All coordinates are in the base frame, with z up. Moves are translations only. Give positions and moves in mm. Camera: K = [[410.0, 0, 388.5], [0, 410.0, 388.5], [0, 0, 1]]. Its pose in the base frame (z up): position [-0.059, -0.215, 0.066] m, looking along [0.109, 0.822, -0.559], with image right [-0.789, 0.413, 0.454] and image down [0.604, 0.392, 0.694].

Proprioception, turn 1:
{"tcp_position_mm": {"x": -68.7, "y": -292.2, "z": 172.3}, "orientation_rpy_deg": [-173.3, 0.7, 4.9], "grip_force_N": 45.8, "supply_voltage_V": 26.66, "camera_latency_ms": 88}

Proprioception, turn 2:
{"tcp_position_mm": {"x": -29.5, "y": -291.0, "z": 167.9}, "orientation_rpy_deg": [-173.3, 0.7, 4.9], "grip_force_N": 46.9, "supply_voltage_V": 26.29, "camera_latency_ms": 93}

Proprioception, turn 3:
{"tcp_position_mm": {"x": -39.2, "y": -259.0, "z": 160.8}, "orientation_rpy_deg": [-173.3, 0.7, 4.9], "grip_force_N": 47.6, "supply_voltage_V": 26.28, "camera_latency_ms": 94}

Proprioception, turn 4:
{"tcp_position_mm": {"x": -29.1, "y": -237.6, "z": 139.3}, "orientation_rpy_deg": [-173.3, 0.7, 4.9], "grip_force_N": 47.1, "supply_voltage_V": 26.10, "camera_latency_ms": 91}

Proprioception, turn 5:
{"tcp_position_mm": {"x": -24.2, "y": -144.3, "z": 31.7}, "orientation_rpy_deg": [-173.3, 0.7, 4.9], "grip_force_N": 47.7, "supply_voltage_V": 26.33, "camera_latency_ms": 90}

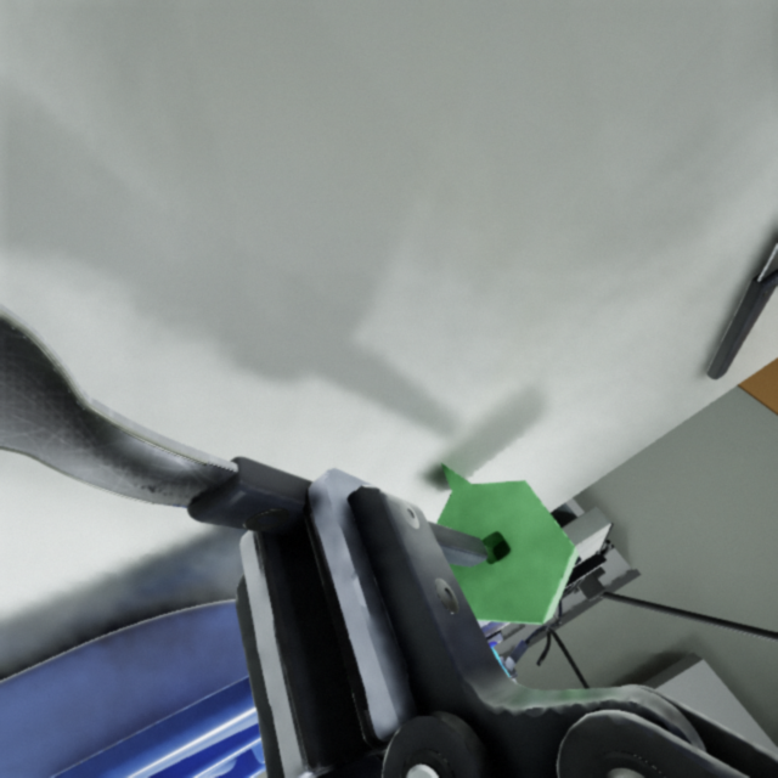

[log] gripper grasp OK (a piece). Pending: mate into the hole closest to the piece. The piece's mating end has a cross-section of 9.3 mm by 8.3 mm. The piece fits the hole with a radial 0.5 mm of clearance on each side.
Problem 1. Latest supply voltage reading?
26.33 V
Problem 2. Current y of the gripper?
-144.3 mm
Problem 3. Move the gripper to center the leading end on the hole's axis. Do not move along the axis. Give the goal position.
{"x": -29.7, "y": -144.3, "z": 32.4}
